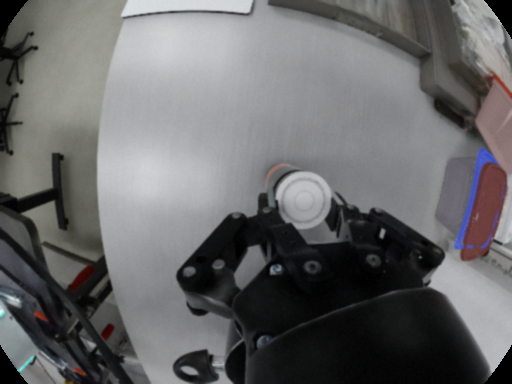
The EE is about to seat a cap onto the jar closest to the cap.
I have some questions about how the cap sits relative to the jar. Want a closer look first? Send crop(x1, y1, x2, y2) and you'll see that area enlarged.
crop(240, 140, 350, 250)
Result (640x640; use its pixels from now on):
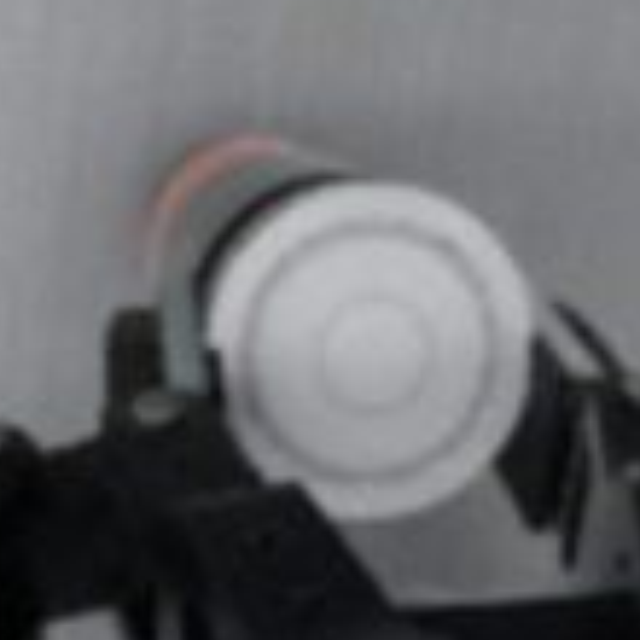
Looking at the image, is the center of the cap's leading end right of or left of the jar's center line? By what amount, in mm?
0.2 mm right
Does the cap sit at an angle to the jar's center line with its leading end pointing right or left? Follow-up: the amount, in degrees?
4° right
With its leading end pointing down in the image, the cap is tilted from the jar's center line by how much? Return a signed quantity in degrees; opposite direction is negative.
4
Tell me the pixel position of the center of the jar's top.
(334, 321)
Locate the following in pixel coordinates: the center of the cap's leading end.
(354, 337)
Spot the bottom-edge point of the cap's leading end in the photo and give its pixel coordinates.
(347, 489)
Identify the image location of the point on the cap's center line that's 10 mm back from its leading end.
(370, 351)
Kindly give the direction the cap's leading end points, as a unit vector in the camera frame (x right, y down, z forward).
[0.02, -0.14, 0.99]
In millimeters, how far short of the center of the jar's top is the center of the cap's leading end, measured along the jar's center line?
9.9 mm
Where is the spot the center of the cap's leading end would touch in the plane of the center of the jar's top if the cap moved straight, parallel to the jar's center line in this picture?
(335, 320)
